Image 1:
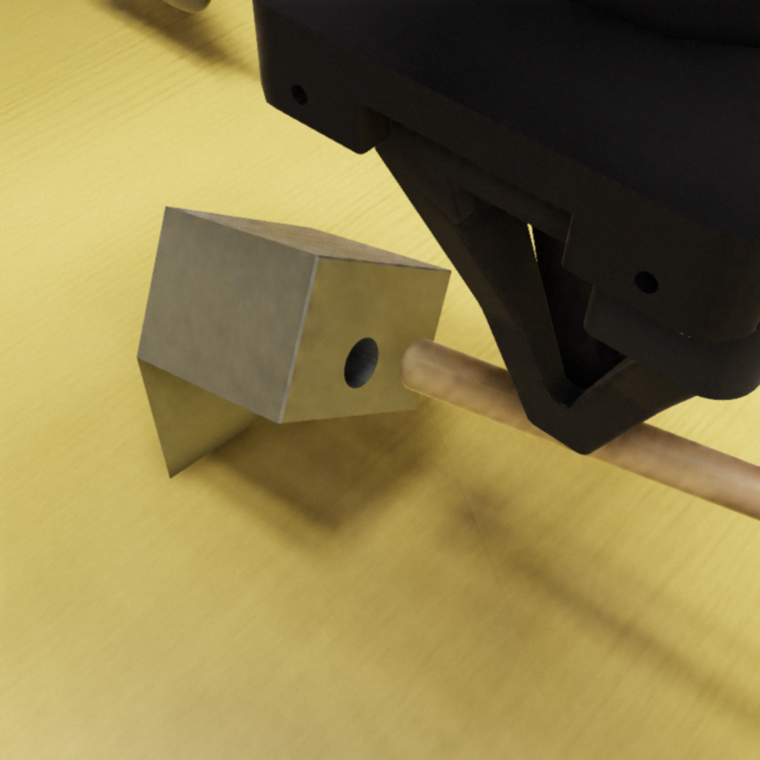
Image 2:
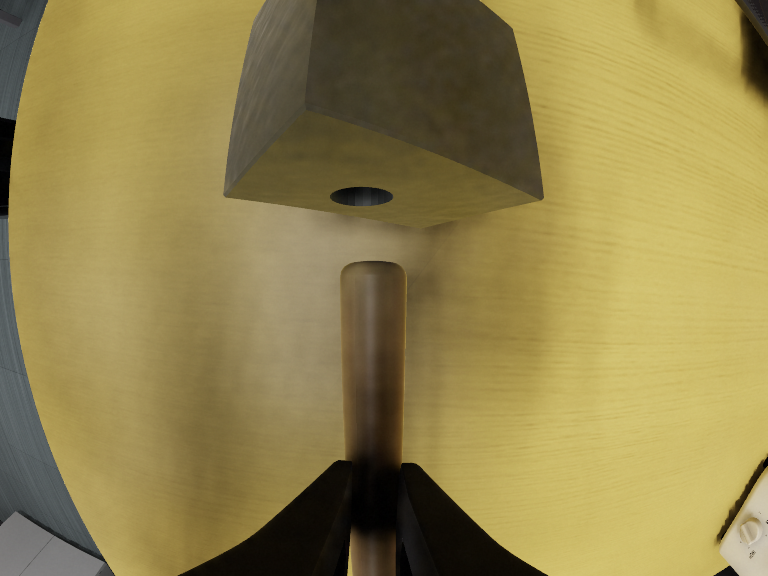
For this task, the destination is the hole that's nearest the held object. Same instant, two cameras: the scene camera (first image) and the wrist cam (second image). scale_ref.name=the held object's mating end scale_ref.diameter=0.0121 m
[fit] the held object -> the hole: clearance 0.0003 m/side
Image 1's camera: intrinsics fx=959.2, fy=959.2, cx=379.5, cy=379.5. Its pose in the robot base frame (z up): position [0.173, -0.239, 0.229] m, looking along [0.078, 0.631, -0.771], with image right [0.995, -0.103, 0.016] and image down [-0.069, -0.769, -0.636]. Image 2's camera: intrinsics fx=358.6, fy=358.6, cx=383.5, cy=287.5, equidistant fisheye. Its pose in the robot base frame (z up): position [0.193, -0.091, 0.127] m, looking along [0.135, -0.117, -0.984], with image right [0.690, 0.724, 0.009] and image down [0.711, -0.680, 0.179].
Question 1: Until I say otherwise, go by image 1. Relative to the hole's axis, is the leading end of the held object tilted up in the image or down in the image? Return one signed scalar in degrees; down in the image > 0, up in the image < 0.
0
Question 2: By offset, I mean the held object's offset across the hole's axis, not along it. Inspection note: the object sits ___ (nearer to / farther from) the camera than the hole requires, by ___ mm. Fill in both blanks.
Nearer to, 2 mm
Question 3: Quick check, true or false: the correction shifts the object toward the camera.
False
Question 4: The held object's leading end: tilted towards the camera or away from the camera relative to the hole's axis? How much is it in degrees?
1 degree away
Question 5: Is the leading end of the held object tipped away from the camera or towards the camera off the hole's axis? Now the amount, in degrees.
1 degree away
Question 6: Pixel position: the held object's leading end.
(411, 361)
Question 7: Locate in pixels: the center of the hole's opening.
(361, 363)
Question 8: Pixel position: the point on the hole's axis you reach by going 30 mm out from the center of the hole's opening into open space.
(464, 403)
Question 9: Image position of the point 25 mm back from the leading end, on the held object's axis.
(502, 397)
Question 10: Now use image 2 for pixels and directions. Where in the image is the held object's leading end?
(373, 263)
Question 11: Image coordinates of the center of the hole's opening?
(361, 197)
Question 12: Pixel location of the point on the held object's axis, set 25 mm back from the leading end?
(373, 398)
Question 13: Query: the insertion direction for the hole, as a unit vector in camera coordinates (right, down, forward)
[-0.01, -1.00, 0.06]
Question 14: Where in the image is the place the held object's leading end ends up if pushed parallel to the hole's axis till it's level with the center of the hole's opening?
(373, 190)
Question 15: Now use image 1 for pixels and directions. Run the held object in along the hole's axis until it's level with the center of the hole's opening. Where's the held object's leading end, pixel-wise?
(364, 343)
